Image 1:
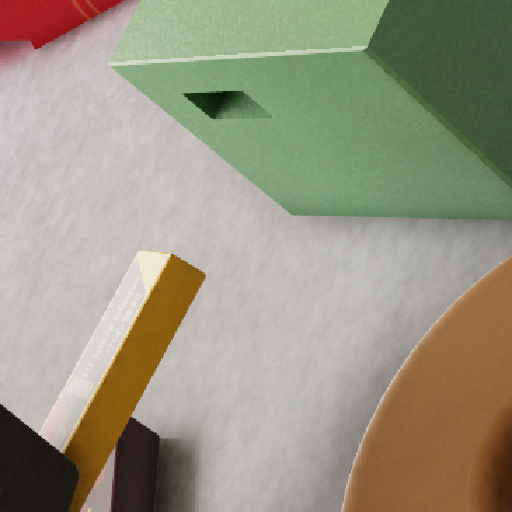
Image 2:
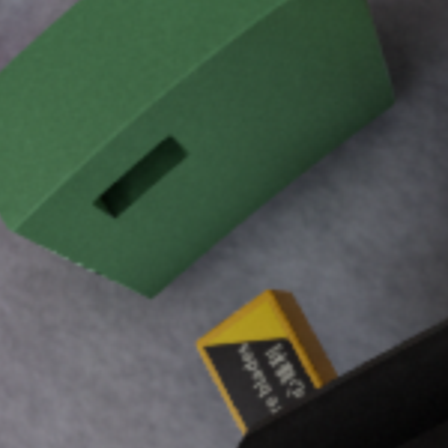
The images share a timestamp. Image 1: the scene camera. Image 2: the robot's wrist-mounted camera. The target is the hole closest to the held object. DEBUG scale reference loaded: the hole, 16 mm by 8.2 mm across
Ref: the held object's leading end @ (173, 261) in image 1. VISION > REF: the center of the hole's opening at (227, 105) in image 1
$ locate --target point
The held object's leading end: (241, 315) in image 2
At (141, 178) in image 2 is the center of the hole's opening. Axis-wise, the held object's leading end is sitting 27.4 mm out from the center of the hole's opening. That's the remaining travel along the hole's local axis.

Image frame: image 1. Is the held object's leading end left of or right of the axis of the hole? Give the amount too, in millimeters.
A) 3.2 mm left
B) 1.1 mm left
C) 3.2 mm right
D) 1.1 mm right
C
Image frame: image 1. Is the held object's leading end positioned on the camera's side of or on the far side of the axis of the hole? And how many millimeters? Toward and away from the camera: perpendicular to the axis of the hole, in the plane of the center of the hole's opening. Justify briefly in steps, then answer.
Image 1: leading end at (173, 261), hole at (227, 105)
Image 2: leading end at (241, 315), hole at (141, 178)
Let g be the gap along the axis, d the offset away from image 1's camera, and s the offset to the right in image 1
s ≈ 3.2 mm
In image 1 it looks 26.8 mm out along the axis: 0.93 g + 0.37 d = 26.8
In image 2 it looks -0.3 mm across the axis (right is positive): -0.74 d + 0.67 s = -0.3
Solving: g = 27.5 mm, d = 3.3 mm
So: 3.3 mm to the far side
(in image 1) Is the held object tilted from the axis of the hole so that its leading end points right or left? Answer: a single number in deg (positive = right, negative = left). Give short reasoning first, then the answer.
Leading end at (173, 261)
30 mm back along its center line: (84, 424)
If it were straight, that would be at (93, 424)
The difference has a component of 8.4 px left
At about 6.32 px/mm, that's 8.4 / 6.32 = 1.3 mm
Its tail end leans asin(1.3 / 30) = 2° that way, so its leading end points right
So: 2
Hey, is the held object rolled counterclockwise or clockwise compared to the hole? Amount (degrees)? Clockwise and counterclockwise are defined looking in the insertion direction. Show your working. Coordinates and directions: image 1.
Across its leading end, its midline runs from (155, 250) to (191, 271)
Matched to the hole, that would run from (157, 250) to (188, 271)
So it's rolled about 14° counterclockwise
So: 14 degrees counterclockwise
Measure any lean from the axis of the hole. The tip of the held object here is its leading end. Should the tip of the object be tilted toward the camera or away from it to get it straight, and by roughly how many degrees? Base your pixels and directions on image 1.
Away from the camera, 9°
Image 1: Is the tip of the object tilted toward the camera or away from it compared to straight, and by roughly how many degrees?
Toward the camera, 9°
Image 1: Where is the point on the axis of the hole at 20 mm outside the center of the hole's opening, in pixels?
(177, 207)
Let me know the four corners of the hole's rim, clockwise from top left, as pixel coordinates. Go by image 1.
(180, 93), (242, 90), (274, 117), (212, 119)
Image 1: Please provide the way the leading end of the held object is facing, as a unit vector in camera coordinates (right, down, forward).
[0.44, -0.87, 0.23]
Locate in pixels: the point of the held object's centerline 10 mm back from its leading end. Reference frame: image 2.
(272, 372)
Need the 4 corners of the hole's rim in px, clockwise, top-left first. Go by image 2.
(90, 203), (170, 134), (190, 154), (115, 219)
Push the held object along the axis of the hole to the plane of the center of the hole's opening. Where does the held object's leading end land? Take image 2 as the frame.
(148, 191)
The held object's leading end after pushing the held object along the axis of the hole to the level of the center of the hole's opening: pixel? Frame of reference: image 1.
(241, 120)
